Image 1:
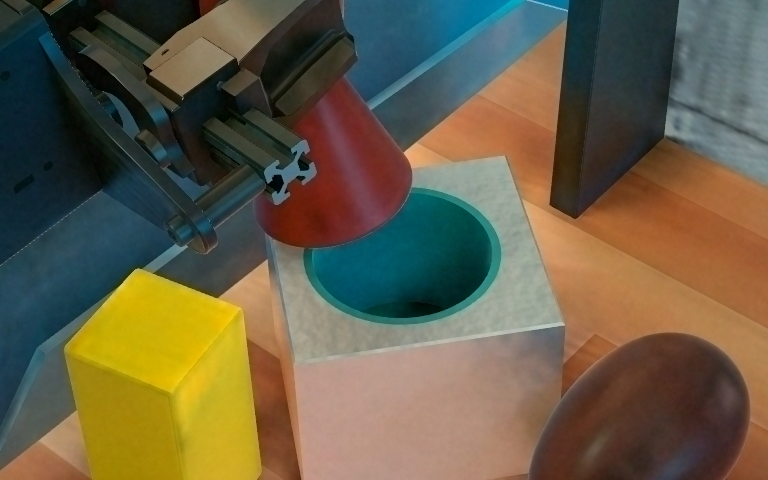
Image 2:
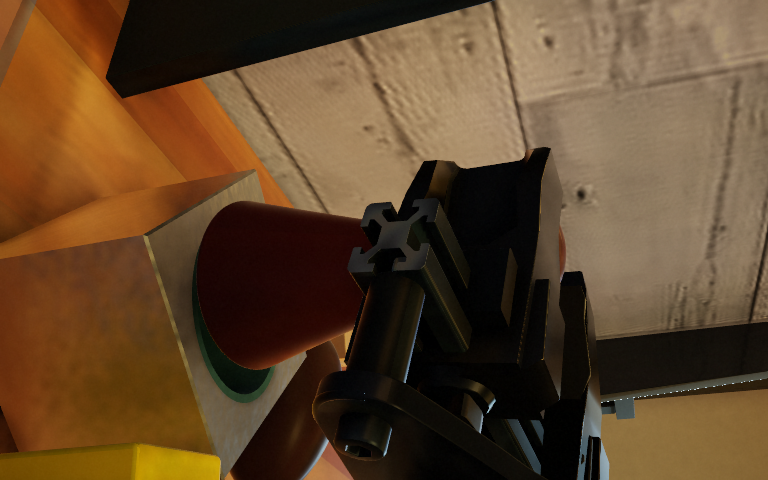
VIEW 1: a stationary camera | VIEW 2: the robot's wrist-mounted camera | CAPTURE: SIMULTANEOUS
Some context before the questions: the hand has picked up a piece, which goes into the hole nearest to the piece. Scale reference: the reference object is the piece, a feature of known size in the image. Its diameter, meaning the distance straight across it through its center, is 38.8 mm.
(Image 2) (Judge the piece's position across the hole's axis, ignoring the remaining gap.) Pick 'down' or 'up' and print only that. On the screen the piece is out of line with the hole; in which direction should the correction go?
down
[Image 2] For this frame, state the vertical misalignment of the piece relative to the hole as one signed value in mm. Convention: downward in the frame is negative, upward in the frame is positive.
+6 mm
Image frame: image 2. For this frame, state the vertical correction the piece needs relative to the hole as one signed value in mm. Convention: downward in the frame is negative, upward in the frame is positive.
-6 mm
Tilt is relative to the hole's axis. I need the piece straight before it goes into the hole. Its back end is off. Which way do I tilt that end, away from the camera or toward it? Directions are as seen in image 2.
Away from the camera.
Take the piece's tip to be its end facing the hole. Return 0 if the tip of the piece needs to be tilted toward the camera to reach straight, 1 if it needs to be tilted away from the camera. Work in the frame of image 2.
0
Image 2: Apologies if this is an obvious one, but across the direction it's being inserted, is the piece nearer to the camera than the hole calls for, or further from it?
nearer
